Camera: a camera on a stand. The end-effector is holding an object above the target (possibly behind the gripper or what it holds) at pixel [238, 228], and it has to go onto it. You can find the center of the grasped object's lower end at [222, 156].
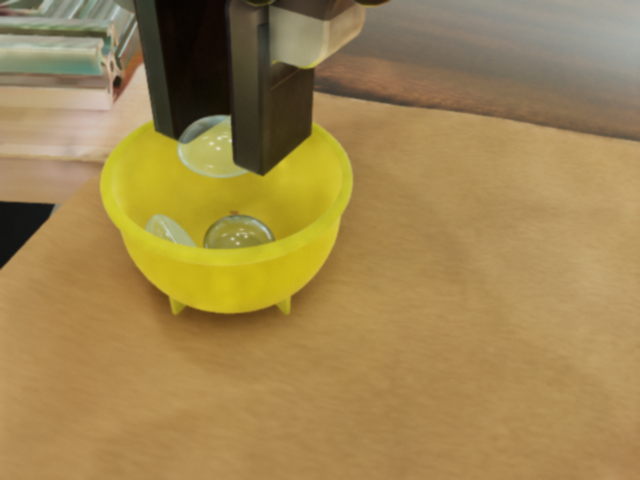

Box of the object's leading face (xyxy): [179, 132, 264, 182]
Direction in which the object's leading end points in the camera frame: [-0.06, 0.71, 0.70]
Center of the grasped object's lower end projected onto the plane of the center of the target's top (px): [228, 233]
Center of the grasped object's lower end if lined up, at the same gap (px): [233, 150]
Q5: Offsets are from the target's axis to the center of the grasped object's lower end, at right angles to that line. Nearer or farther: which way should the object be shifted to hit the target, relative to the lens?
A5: Farther
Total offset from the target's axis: 3.3 mm
